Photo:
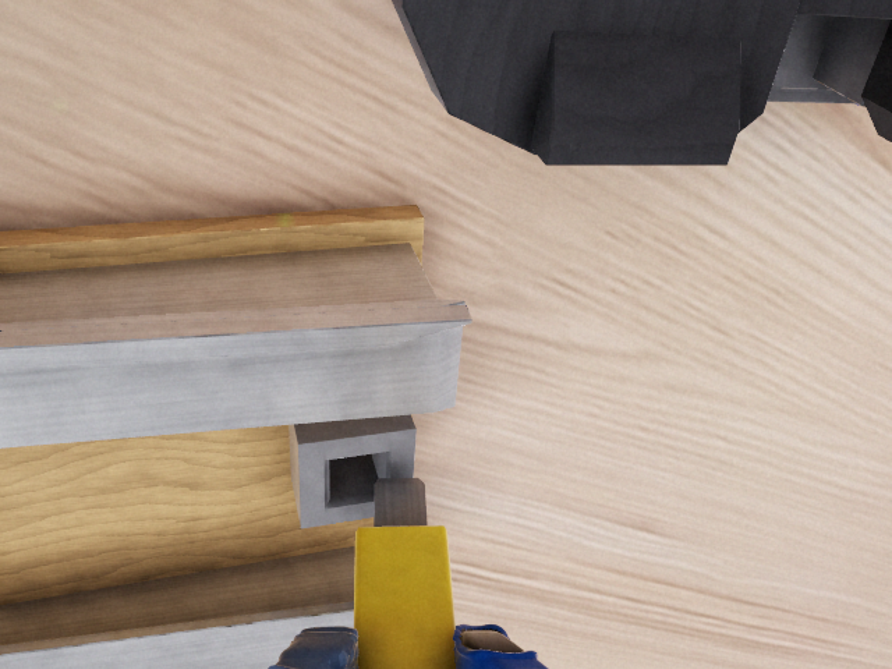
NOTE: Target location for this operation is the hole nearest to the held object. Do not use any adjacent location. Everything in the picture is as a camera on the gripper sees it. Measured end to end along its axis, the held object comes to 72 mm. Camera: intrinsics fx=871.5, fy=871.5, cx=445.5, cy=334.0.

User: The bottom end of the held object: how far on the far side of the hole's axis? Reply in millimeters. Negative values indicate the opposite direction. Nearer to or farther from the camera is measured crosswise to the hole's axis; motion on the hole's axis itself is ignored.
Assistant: 4.3
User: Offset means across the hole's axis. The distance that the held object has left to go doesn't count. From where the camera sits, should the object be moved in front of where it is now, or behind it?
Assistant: in front
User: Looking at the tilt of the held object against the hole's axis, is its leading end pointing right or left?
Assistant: right
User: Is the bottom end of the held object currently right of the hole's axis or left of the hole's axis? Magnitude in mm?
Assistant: right, 8.6 mm
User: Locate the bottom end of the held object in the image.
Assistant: (398, 491)
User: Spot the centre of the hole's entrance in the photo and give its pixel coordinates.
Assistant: (357, 480)
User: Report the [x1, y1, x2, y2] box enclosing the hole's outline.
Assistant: [326, 452, 389, 507]
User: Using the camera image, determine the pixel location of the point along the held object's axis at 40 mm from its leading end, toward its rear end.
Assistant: (403, 635)
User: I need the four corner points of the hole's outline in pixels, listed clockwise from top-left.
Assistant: (326, 461), (389, 452), (387, 497), (326, 507)
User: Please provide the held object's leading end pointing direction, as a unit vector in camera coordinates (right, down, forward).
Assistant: [-0.07, -0.59, 0.80]
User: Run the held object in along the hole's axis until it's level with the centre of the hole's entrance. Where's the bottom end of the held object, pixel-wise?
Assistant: (395, 481)
